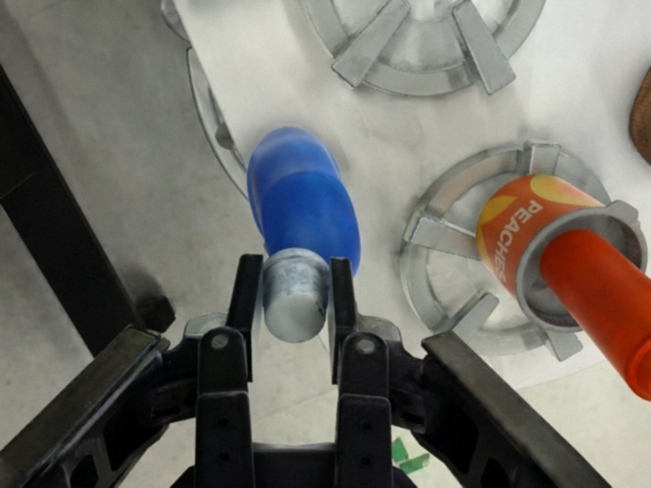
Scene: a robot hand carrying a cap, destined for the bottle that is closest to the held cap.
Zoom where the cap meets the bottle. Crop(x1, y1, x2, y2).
crop(180, 180, 360, 360)
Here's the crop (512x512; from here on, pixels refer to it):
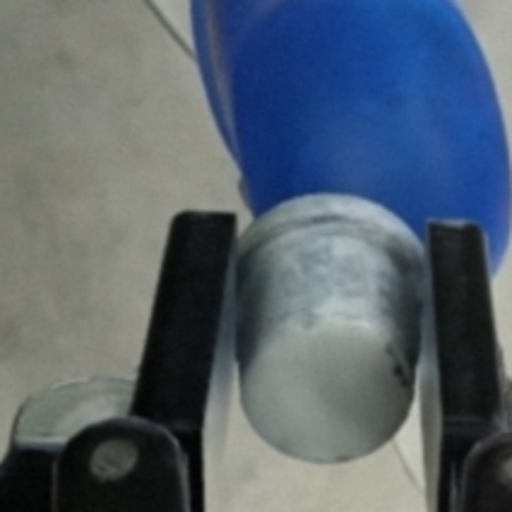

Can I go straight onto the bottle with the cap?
No. Tilt the cap's rear end 6.6° right and 4.1° closer to the camera, pivoting on its leading end. Shift the cap 11 mm right and 8 mm farther from the camera. Then slide it straight on.

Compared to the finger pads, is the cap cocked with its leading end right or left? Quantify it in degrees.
left, 0.5°

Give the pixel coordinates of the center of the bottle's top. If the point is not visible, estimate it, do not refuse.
[397, 232]

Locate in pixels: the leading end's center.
[328, 286]

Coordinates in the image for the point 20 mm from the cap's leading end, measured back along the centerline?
[327, 372]

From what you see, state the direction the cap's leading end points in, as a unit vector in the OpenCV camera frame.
[-0.04, -0.42, 0.91]

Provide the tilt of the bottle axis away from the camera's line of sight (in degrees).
22.2°

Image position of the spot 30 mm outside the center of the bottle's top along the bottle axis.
[427, 319]

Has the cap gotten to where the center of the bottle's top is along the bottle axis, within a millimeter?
no

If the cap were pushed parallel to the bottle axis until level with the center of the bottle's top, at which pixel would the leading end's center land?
[308, 201]

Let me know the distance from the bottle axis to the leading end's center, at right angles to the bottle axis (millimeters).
13 mm
